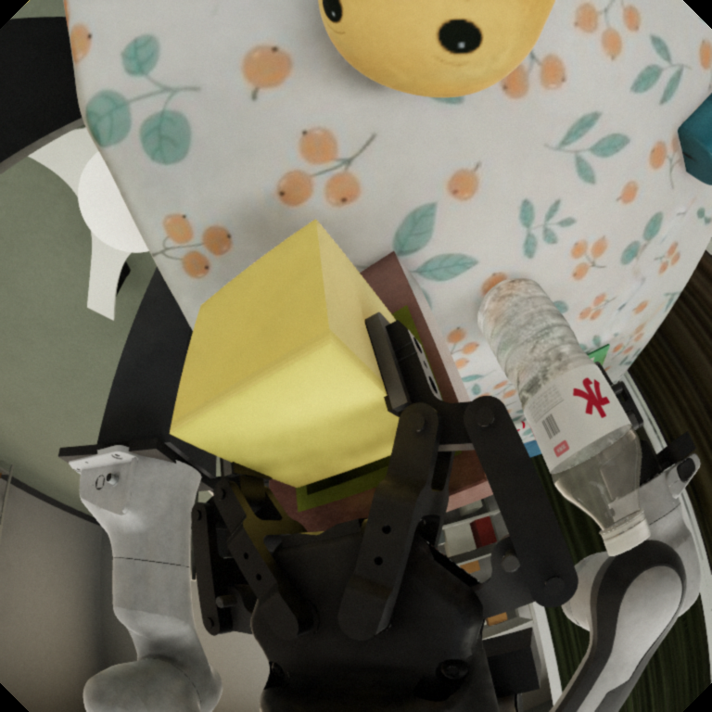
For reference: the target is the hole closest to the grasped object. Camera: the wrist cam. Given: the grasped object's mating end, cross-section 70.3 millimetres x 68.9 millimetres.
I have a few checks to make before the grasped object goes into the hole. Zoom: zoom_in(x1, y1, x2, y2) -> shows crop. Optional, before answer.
zoom_in(240, 220, 580, 560)
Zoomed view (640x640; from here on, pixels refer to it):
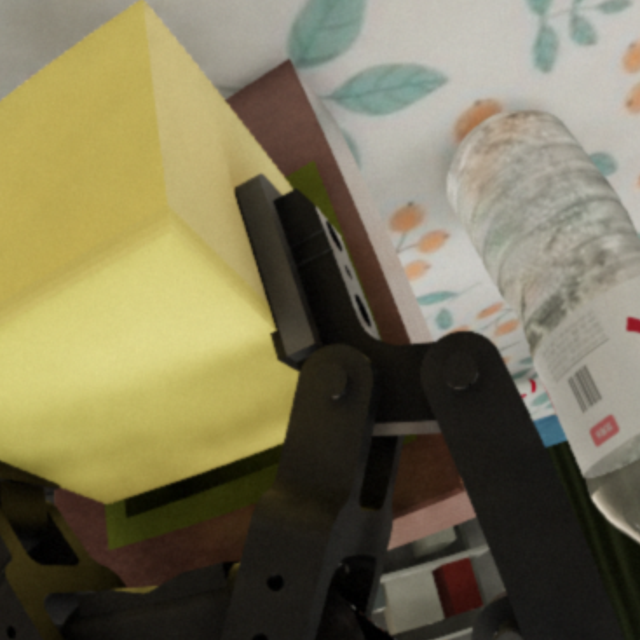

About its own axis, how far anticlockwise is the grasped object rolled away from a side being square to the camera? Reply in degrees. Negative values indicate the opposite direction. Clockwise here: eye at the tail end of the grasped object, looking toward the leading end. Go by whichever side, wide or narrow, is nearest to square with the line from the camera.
-36

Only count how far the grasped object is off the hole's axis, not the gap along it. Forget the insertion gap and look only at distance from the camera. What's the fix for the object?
Move it away from the camera.

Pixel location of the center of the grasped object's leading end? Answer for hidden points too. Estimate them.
[204, 343]

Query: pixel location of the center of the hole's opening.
[214, 353]

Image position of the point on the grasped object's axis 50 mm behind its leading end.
[74, 243]

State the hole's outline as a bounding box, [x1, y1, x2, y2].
[106, 191, 376, 518]

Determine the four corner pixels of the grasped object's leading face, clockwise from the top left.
[99, 296], [294, 191], [362, 411], [107, 504]

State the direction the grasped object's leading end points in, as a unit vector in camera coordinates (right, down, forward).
[0.53, 0.51, 0.68]

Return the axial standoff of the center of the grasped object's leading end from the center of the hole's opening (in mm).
10.7 mm

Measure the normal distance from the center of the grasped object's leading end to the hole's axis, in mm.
4.8 mm
